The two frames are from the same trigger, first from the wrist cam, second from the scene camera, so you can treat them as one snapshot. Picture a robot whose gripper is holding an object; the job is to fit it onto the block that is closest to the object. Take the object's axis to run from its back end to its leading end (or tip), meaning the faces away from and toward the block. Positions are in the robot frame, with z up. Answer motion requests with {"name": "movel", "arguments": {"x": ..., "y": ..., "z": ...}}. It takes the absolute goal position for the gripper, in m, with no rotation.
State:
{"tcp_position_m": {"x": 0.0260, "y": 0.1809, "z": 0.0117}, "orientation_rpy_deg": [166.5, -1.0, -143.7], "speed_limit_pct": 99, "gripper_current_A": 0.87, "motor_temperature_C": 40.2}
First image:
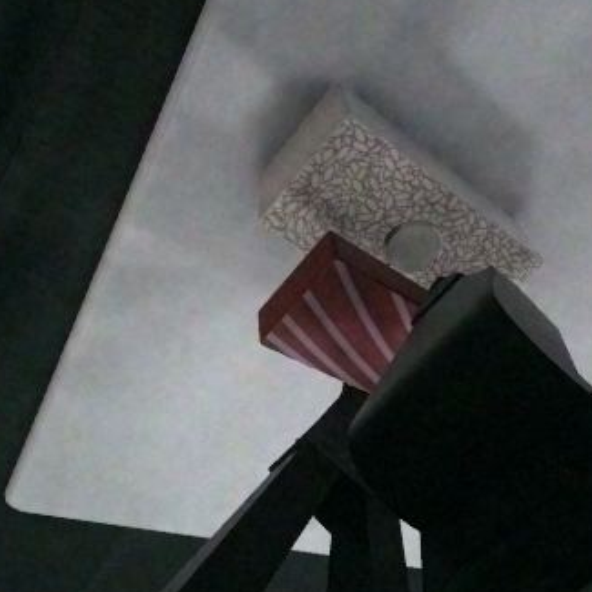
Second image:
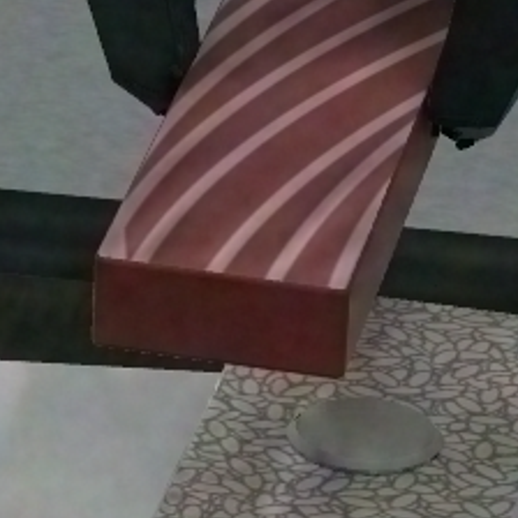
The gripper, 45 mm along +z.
{"name": "movel", "arguments": {"x": 0.0260, "y": 0.1809, "z": 0.0567}}
